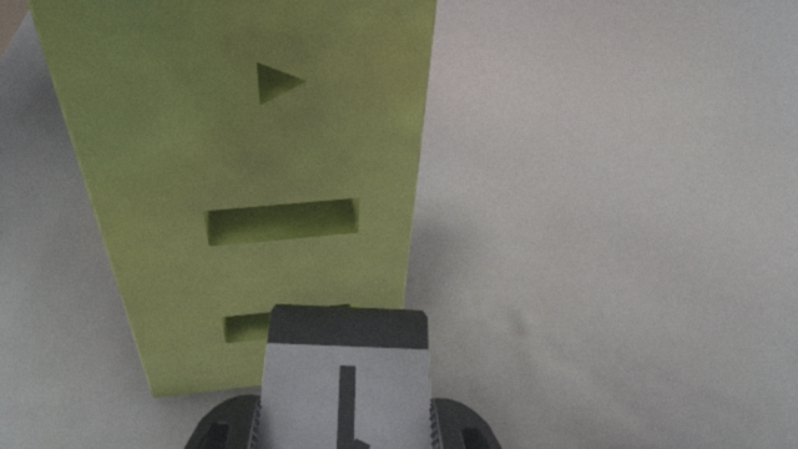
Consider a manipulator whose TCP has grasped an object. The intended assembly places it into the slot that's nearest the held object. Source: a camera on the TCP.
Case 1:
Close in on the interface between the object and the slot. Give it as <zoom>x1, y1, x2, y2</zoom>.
<zoom>70, 9, 510, 449</zoom>
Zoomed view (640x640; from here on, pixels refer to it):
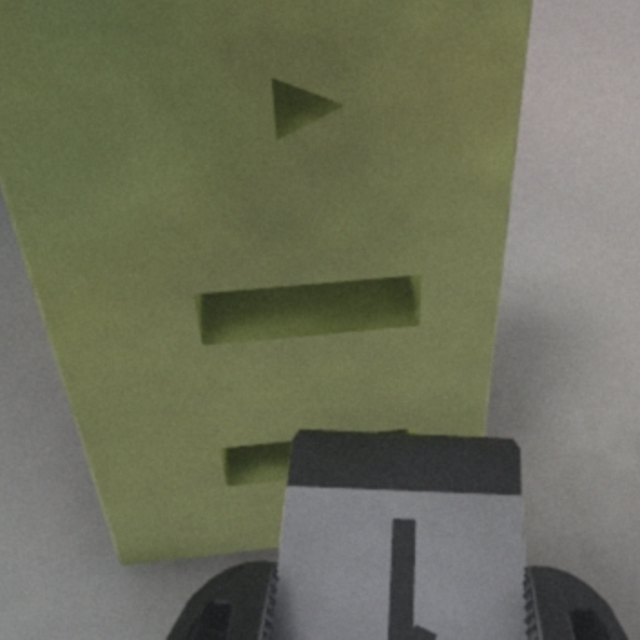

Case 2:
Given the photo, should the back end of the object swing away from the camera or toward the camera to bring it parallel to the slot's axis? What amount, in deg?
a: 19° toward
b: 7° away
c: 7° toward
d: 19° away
b

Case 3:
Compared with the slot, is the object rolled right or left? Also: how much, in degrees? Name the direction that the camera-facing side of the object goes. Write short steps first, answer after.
Across its leading end, its midline runs from [295, 446] to [514, 455]
Matched to the slot, that would run from [295, 449] to [515, 453]
So it's rolled about 2° right
Answer: right, 2°

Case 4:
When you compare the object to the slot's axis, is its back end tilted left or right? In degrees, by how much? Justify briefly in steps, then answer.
Leading end at [405, 451]
20 mm back along its center line: [400, 597]
If it were straight, that would be at [429, 606]
The difference has a component of 27.9 px left
At about 9.43 px/mm, that's 27.9 / 9.43 = 3.0 mm
Its back end leans asin(3.0 / 20) = 9° that way, so its leading end points right
Answer: left, 9°
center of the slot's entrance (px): [310, 310]
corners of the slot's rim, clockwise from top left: [193, 294], [421, 274], [419, 325], [202, 345]
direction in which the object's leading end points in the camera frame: [-0.02, -0.69, 0.72]
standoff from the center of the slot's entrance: 22.9 mm
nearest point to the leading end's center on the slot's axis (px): [327, 460]
